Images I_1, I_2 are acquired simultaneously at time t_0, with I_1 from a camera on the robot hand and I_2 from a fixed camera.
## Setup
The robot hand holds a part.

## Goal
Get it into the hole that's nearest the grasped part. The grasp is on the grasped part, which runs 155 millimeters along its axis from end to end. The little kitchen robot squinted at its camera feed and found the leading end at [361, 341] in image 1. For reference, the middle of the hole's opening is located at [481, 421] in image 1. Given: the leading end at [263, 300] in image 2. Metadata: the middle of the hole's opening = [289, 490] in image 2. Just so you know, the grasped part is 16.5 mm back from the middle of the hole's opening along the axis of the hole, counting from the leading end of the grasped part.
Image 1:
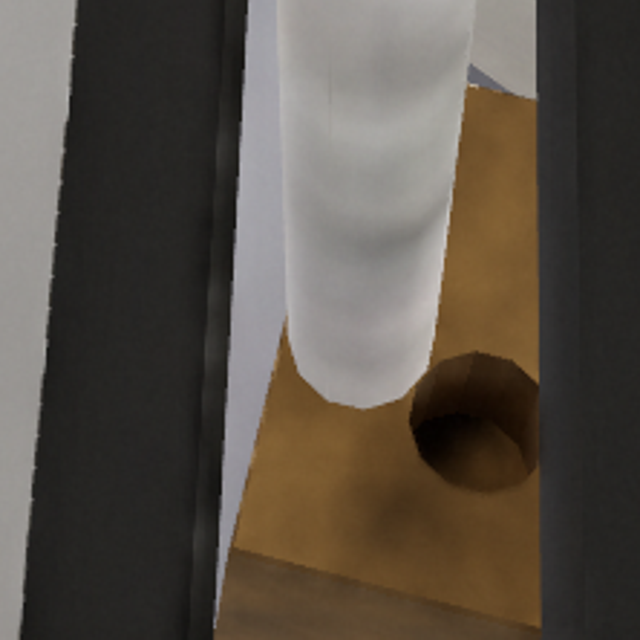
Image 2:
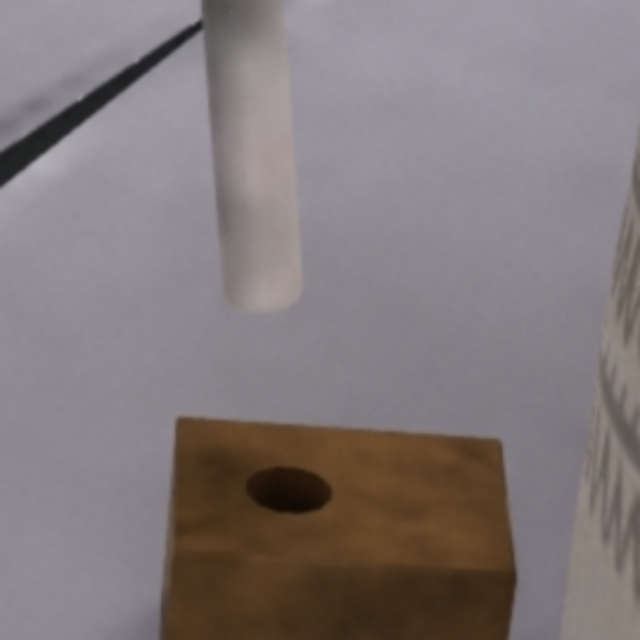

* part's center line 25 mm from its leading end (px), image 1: [367, 208]
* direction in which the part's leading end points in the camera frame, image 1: [0.02, 0.48, 0.87]
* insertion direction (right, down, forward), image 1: [-0.06, 0.59, 0.80]
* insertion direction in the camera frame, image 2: [-0.08, 0.85, 0.51]
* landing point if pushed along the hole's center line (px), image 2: [249, 444]
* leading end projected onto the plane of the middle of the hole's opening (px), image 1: [335, 449]
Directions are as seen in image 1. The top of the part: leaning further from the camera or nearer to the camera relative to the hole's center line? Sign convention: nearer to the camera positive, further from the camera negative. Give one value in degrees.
9
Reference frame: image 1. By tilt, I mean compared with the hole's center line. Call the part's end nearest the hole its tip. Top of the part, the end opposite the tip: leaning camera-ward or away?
Camera-ward
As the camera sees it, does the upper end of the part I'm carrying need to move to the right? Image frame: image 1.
Yes
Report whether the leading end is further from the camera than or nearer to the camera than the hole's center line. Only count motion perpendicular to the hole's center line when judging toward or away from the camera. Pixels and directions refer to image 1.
nearer
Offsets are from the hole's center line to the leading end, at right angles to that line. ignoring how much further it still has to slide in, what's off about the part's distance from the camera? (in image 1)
it's too close
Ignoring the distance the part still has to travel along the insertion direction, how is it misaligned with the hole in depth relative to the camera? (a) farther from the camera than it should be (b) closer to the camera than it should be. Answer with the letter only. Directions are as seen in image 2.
a
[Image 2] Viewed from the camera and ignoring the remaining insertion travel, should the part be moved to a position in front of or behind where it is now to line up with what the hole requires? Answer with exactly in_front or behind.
in_front
